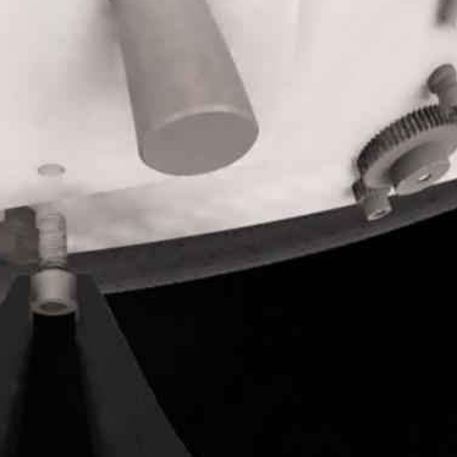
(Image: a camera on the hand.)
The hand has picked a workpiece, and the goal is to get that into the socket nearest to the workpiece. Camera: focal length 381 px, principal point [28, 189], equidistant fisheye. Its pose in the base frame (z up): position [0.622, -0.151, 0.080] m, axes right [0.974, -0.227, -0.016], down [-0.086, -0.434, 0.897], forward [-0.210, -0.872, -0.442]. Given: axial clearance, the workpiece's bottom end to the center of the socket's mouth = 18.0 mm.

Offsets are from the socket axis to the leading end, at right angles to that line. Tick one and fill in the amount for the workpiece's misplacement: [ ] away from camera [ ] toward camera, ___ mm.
Toward camera, 2 mm
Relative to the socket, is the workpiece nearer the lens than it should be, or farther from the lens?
Nearer
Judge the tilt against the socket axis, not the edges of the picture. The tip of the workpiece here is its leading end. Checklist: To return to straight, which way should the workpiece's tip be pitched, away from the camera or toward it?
The tip should be pitched 13° toward the camera.
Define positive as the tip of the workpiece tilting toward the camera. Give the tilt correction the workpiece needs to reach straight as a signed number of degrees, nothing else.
13
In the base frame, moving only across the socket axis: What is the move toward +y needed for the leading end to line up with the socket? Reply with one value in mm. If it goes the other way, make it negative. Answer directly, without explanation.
-2
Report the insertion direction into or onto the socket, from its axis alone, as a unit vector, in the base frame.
[0.00, 0.00, -1.00]
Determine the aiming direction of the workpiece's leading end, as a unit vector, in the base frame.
[-0.05, -0.23, -0.97]
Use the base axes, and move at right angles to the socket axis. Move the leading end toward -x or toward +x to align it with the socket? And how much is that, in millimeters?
-x, 1 mm
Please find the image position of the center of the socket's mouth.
[51, 171]
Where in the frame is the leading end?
[52, 219]
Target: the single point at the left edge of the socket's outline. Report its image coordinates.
[37, 171]
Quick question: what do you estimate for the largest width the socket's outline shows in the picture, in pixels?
27 px
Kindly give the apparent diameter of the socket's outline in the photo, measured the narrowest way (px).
13 px
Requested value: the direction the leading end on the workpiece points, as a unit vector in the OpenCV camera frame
[0.02, -0.77, 0.64]
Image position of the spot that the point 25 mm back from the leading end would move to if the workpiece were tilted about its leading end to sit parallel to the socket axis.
[53, 302]
